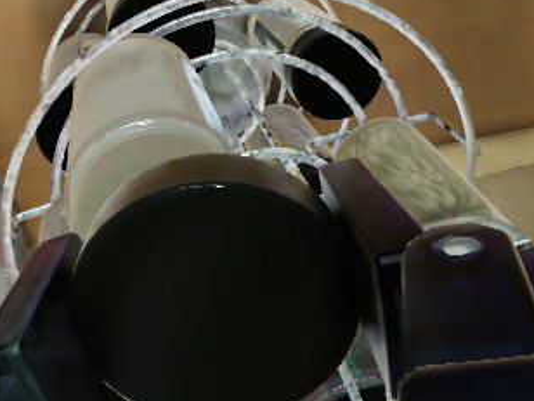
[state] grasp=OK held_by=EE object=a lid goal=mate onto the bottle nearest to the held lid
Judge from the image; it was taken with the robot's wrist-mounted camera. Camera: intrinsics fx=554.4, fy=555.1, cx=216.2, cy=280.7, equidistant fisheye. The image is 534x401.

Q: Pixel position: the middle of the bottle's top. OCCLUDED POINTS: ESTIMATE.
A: (157, 206)
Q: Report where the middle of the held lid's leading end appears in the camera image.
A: (215, 280)
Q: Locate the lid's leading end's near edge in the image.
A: (191, 153)
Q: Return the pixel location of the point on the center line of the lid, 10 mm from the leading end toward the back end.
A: (215, 315)
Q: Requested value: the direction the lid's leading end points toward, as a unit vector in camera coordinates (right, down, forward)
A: [-0.01, -0.54, 0.84]
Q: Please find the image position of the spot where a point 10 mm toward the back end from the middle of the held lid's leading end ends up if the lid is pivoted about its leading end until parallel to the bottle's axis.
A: (227, 321)
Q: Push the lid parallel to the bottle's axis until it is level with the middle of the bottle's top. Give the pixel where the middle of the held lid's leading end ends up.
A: (182, 171)
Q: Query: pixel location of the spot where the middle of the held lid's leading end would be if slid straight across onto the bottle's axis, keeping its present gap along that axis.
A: (180, 320)
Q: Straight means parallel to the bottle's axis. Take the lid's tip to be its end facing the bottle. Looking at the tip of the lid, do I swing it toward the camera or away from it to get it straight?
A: Toward
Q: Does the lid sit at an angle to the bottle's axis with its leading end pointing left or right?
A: right
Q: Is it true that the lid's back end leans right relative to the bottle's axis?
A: no
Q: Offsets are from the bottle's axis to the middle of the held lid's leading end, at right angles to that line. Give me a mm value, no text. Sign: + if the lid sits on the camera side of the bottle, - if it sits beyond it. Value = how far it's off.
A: 7.4
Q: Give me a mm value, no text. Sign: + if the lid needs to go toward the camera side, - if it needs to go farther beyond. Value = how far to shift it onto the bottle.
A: -7.4
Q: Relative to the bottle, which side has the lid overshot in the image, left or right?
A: Right
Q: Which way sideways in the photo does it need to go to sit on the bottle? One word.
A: left
